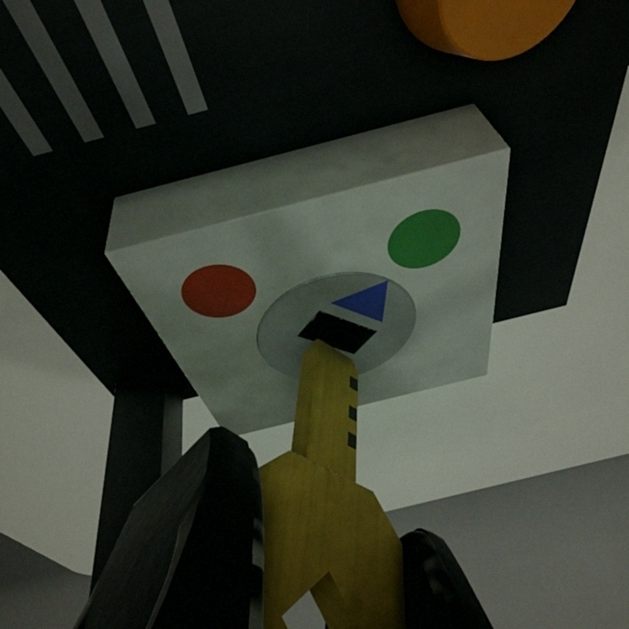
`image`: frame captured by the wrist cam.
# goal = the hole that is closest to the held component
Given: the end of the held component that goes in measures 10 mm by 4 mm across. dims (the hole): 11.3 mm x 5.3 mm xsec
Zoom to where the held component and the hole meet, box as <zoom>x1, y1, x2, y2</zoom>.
<zoom>150, 250, 450, 550</zoom>
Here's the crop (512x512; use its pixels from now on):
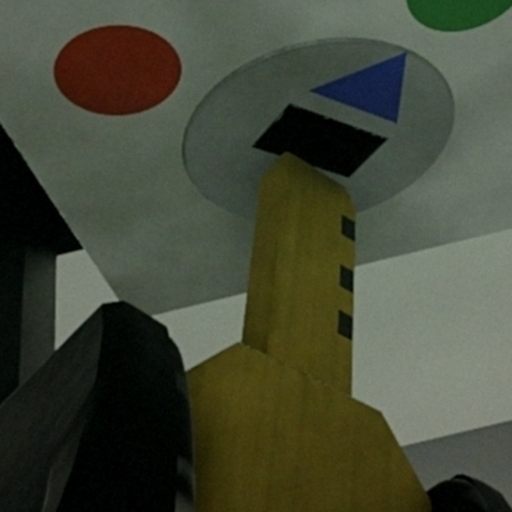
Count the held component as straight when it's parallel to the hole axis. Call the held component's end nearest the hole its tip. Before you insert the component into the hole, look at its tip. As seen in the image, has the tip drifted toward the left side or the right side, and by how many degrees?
The right side, 12.9 degrees
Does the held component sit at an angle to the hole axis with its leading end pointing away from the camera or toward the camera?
away
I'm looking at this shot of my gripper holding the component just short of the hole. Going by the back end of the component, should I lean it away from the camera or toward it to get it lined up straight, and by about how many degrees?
Away from the camera, 3.8°
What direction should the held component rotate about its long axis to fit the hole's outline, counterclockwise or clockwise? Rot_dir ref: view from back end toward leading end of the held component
counterclockwise
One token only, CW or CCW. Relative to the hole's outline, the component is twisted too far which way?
CW
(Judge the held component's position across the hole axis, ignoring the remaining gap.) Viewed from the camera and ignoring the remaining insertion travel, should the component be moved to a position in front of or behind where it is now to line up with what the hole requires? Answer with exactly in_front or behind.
behind
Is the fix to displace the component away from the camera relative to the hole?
Yes
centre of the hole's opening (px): (320, 142)
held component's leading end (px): (310, 172)
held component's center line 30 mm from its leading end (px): (290, 455)
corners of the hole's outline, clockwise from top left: (291, 109), (380, 140), (347, 172), (259, 144)
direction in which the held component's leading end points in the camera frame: [0.08, -0.71, 0.70]
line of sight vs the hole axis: 50.2°
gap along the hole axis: 4.4 mm
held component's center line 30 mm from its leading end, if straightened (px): (376, 455)
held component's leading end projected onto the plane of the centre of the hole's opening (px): (303, 141)
